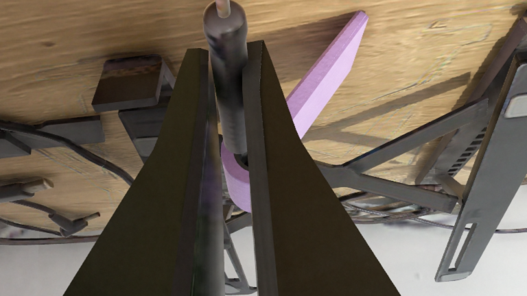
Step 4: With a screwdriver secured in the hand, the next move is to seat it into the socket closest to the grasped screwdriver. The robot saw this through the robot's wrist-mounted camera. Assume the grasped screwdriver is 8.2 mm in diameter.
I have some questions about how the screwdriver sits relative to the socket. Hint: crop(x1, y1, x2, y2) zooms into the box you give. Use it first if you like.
crop(170, 80, 310, 220)
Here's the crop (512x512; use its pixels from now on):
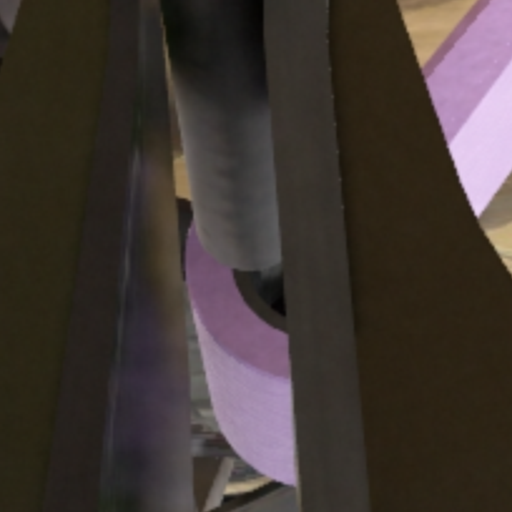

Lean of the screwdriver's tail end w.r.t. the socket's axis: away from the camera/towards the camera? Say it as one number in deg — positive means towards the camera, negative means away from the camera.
-2.7

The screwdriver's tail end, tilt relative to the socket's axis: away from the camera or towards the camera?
away

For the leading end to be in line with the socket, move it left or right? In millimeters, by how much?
right, 5.1 mm

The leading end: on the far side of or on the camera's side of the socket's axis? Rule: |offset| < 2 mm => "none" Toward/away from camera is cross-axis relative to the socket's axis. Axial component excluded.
camera's side

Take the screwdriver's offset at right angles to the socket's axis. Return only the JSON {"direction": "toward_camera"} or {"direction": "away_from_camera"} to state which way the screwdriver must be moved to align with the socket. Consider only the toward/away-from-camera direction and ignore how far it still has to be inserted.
{"direction": "away_from_camera"}

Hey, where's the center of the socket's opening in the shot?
[317, 255]

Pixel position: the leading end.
[251, 224]

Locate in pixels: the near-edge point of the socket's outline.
[321, 324]

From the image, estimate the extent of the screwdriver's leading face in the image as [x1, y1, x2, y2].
[195, 174, 306, 276]

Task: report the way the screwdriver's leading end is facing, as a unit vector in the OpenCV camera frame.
[0.00, 0.37, 0.93]

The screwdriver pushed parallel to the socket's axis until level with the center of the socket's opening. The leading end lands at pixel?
[258, 299]

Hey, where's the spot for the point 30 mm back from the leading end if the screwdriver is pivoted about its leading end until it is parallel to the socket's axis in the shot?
[234, 54]

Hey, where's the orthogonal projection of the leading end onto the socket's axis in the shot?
[317, 177]
